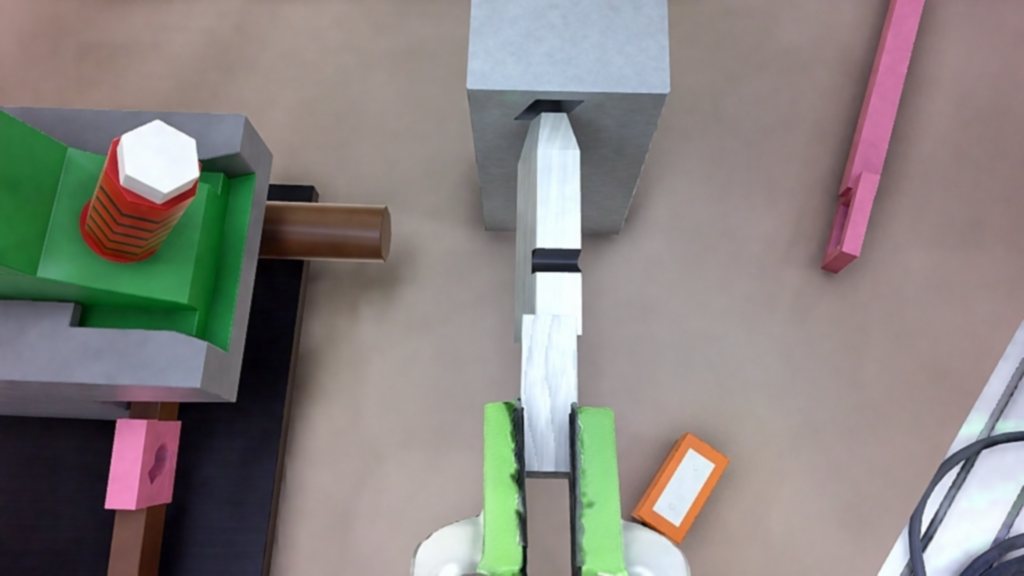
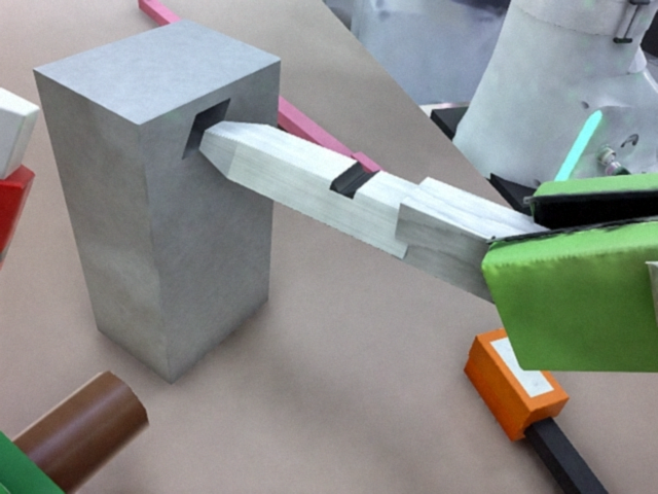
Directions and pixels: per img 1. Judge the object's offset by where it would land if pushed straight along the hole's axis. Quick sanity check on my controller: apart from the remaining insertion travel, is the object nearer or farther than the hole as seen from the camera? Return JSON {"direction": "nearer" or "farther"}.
{"direction": "farther"}
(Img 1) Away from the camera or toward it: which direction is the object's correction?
Toward the camera.
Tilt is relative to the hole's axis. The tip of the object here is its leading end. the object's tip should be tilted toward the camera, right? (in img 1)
yes
